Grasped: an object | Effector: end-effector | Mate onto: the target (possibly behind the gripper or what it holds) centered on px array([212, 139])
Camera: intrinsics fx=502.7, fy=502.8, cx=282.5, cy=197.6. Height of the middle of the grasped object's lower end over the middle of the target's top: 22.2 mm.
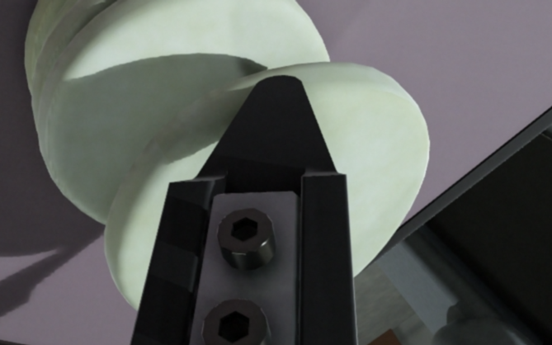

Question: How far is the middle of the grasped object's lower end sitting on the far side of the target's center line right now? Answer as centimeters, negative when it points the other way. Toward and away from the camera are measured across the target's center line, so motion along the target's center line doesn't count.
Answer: 0.68

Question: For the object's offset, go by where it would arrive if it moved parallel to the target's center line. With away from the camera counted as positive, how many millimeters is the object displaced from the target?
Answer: 6.8 mm

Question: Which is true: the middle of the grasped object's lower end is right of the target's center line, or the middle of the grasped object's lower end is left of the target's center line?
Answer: right

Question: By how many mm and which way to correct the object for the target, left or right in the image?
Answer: 5.0 mm left

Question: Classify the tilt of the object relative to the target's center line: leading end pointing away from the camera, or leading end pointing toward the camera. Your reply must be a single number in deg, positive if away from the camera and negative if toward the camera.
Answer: 0

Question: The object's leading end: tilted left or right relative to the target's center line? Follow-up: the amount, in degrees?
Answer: left, 1°

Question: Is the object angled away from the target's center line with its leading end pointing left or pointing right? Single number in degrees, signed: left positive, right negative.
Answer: 1

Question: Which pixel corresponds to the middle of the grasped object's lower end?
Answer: (274, 205)

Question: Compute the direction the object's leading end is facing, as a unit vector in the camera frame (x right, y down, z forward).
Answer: [-0.43, -0.66, 0.62]

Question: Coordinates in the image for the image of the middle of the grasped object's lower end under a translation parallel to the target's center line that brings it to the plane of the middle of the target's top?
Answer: (240, 146)

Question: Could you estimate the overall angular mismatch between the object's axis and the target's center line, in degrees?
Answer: 1°
